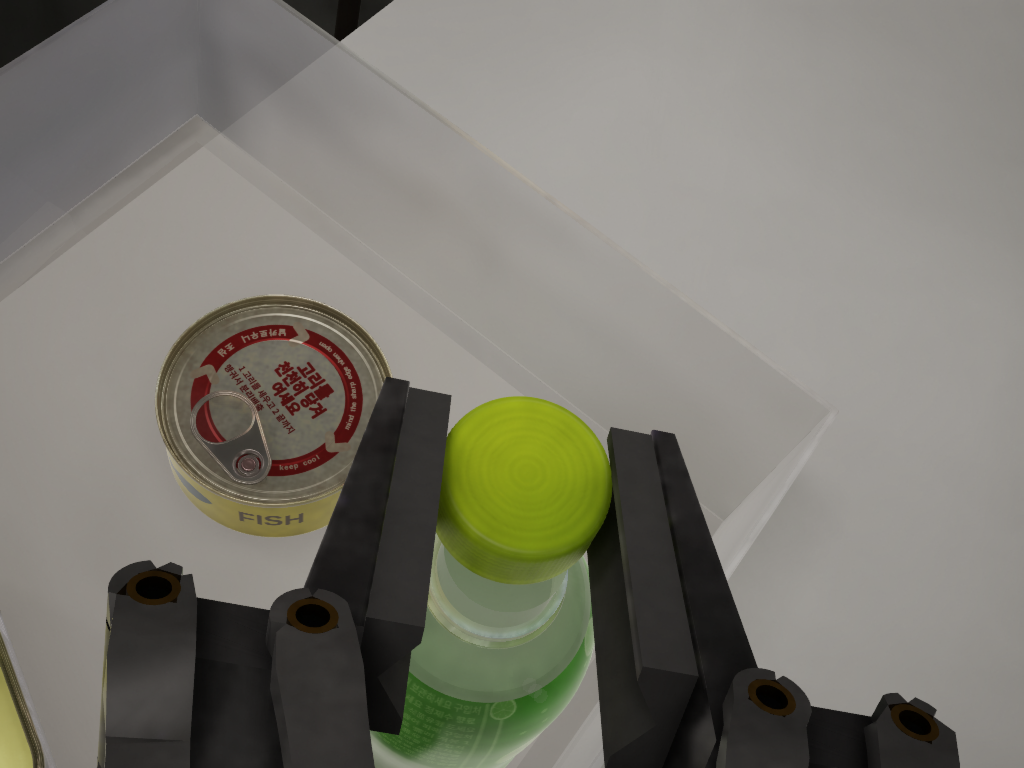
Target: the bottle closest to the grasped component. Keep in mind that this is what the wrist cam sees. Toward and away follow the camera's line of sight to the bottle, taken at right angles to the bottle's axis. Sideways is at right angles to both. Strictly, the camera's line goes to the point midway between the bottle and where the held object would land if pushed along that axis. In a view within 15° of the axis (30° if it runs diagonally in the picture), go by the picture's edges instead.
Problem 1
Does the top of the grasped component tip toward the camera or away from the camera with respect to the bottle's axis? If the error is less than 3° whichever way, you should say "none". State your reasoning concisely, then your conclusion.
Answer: Leading end at (514, 500)
10 mm back along its center line: (524, 479)
If it were straight, that would be at (524, 479)
The difference has a component of 0.1 px away from the camera
At about 5.43 px/mm, that's 0.1 / 5.43 = 0.0 mm
Its top leans asin(0.0 / 10) = 0° that way
=> none
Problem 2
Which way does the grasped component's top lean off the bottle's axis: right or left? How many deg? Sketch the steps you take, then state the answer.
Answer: Leading end at (514, 500)
10 mm back along its center line: (524, 479)
If it were straight, that would be at (524, 479)
The difference has a component of 0.2 px left
At about 5.96 px/mm, that's 0.2 / 5.96 = 0.0 mm
Its top leans asin(0.0 / 10) = 0° that way
=> 0°
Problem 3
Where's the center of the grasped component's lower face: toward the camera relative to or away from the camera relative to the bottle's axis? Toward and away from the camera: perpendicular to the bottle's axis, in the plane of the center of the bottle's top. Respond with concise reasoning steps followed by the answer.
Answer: Leading end at (514, 500), bottle at (507, 549)
Gap along the axis ≈ 31.1 mm
Pushed straight on, it lands at (487, 556)
Its miss has a component of 14.8 px toward the camera
Scale that way ≈ 4.71 px/mm
Offset = 14.8 / 4.71 = 3.1 mm
=> toward
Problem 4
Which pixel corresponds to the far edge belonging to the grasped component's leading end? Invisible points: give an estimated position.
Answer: (549, 432)
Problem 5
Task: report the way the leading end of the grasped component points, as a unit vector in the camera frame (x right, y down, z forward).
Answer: [-0.17, 0.45, 0.88]
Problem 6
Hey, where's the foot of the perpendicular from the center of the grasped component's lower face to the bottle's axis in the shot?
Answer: (536, 494)
